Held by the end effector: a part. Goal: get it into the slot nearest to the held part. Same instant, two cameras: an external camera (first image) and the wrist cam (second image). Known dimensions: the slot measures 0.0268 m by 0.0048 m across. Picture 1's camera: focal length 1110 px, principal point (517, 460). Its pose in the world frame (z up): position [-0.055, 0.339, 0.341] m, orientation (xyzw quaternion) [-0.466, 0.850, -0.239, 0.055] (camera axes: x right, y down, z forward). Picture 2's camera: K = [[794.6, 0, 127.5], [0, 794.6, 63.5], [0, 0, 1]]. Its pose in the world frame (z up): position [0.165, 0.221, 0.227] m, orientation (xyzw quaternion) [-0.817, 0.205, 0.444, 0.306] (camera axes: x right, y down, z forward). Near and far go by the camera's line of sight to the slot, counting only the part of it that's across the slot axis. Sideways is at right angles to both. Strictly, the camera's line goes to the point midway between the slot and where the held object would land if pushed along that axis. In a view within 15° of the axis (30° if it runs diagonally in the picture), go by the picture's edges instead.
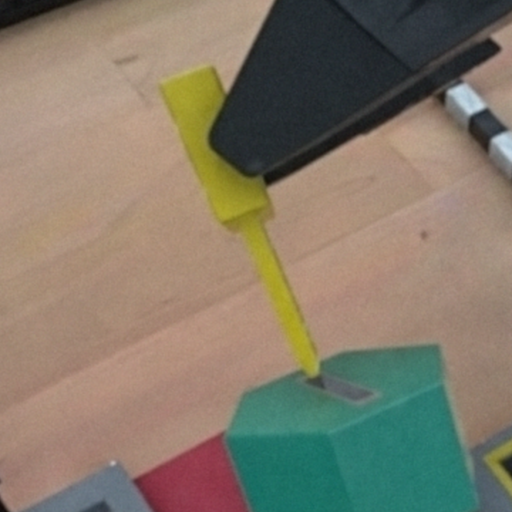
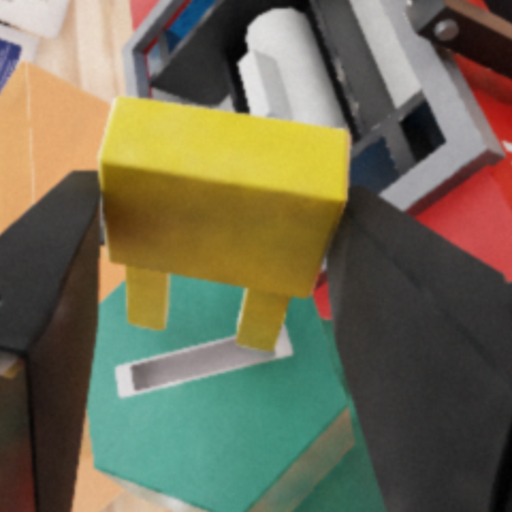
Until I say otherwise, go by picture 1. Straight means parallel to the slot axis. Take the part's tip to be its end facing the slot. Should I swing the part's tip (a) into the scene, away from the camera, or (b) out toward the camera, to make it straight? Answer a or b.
a
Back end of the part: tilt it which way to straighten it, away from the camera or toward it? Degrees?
Toward the camera, 13°
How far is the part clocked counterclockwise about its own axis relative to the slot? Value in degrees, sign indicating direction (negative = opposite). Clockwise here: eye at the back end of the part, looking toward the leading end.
-21
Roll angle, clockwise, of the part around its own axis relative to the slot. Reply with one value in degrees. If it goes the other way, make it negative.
21
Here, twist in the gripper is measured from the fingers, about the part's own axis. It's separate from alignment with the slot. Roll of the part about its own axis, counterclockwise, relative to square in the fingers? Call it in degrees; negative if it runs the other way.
-10
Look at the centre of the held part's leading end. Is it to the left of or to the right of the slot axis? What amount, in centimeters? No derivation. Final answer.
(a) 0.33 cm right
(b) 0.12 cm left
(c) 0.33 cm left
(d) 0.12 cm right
c
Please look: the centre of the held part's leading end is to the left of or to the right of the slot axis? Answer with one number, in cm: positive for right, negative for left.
-0.33
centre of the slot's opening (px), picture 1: (336, 387)
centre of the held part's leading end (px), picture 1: (315, 372)
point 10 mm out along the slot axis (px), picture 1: (322, 342)
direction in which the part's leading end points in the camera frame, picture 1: [0.36, 0.91, 0.19]
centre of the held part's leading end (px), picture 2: (200, 334)
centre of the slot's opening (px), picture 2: (202, 360)
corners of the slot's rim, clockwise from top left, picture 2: (129, 365), (269, 329), (277, 355), (134, 391)
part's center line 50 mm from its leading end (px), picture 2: (219, 189)
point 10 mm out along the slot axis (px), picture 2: (191, 343)
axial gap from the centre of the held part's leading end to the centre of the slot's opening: 0.43 cm
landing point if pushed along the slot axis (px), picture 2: (204, 342)
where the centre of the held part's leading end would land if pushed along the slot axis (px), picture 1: (321, 391)
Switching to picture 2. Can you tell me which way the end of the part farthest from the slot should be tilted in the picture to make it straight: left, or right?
Left
